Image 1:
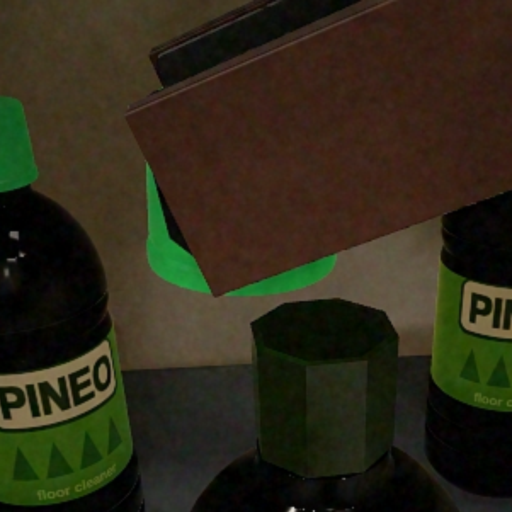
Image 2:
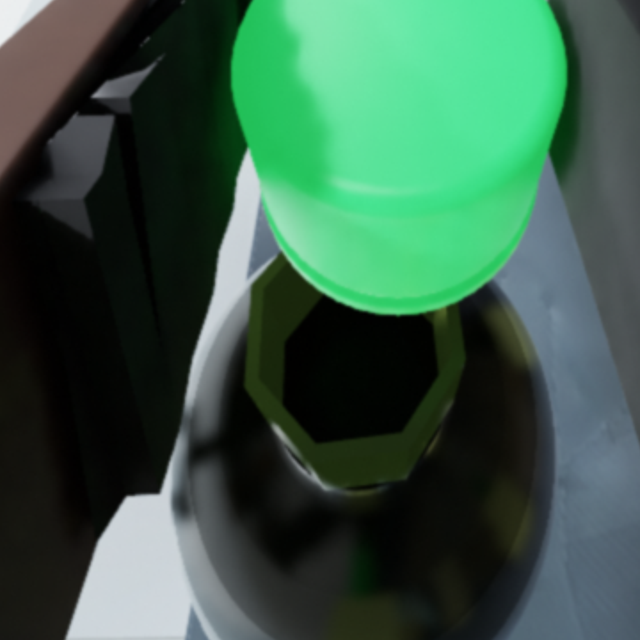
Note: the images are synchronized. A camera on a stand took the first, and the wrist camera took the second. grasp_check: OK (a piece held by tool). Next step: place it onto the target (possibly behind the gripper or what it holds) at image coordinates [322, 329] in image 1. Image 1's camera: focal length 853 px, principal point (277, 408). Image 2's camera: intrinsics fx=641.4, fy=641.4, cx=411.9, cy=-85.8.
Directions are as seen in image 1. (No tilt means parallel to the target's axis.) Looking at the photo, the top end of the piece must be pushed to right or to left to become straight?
left
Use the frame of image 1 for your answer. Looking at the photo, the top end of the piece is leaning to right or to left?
right
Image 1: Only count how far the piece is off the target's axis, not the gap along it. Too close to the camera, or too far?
Too far.
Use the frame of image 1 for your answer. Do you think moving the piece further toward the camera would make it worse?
No
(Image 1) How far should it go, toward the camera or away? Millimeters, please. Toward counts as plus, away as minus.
+4 mm
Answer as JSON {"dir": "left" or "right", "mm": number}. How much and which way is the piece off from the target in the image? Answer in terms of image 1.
{"dir": "left", "mm": 13}
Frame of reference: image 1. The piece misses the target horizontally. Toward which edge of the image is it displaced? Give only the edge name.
left
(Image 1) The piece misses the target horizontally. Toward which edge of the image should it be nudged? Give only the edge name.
right
